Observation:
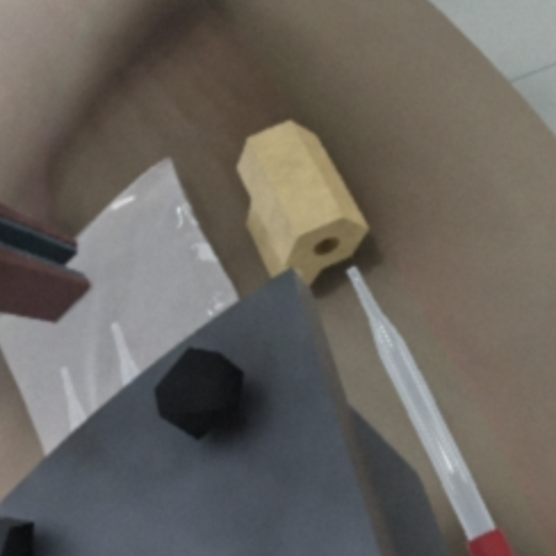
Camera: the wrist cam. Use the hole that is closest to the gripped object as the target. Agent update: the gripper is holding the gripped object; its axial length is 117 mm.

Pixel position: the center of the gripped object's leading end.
[351, 270]
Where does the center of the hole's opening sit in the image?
[326, 246]
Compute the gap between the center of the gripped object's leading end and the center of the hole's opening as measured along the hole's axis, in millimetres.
10 mm
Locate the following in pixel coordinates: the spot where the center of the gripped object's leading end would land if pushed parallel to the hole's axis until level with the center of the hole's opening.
[337, 241]
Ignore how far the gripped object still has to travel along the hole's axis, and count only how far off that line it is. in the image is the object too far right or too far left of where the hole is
too far right
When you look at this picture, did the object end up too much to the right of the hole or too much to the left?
right
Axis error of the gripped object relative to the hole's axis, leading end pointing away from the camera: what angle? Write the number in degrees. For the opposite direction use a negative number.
-1
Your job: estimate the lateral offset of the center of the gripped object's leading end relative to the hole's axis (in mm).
3 mm
